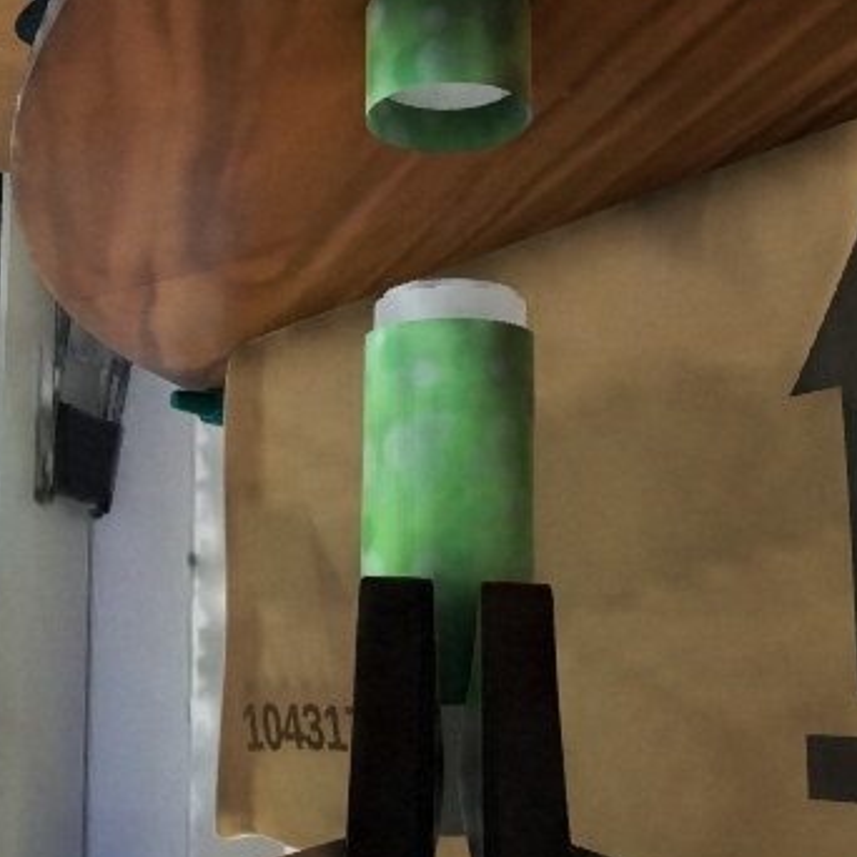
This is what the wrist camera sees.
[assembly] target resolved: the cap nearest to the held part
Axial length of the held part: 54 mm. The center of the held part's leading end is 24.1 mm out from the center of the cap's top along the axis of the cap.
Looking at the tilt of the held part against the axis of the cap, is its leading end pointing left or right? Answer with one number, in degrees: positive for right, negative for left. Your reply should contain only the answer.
0.4
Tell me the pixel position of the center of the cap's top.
(449, 79)
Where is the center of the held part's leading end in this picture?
(449, 296)
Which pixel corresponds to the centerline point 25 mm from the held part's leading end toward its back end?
(450, 529)
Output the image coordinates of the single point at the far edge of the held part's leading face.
(450, 315)
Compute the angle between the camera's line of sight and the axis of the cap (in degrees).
64.3°
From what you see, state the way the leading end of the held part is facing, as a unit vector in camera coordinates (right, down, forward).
[0.01, -0.98, 0.17]
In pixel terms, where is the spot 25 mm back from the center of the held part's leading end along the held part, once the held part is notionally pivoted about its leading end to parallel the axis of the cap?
(451, 528)
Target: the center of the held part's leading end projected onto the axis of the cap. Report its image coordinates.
(450, 291)
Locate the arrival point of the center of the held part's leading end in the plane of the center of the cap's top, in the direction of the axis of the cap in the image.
(448, 87)
